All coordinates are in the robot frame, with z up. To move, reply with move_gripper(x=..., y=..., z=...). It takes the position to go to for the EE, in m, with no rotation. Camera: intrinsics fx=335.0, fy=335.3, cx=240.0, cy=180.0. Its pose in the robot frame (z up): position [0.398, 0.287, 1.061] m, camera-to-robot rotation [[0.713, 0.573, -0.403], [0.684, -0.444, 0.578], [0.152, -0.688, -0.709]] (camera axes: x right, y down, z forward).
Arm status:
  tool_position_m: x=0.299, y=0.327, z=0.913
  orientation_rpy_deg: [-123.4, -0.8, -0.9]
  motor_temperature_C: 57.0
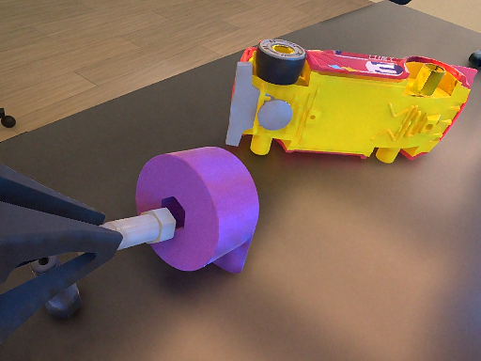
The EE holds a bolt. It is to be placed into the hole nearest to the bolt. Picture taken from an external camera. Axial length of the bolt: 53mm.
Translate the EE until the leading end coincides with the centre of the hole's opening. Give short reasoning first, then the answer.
Now at x=0.299, y=0.327, z=0.913
Move by x=0.001, y=0.005, z=0.007
x: 0.299 + 0.001 = 0.300
y: 0.327 + 0.005 = 0.332
z: 0.913 + 0.007 = 0.920
=> move_gripper(x=0.300, y=0.332, z=0.920)
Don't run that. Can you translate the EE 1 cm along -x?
move_gripper(x=0.289, y=0.327, z=0.913)
